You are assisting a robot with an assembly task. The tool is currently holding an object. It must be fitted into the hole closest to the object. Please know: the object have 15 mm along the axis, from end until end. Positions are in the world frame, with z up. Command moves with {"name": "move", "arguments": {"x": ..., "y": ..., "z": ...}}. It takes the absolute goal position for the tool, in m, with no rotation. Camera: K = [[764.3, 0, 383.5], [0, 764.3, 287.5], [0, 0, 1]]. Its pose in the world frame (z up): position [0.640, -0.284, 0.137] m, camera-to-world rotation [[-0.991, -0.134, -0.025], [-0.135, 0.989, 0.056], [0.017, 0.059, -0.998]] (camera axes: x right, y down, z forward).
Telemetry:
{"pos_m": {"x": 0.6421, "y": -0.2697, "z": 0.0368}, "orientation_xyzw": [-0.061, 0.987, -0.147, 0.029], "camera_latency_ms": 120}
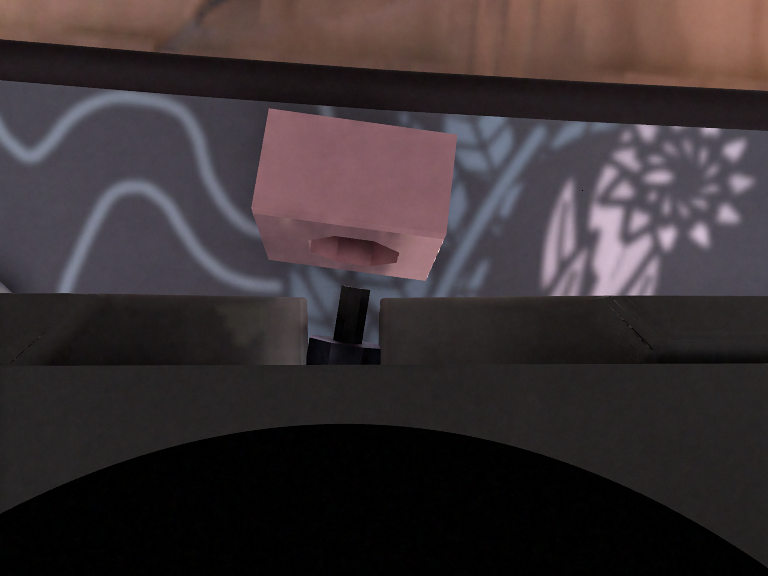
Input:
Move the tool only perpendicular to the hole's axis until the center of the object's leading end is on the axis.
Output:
{"name": "move", "arguments": {"x": 0.6429, "y": -0.2714, "z": 0.0425}}
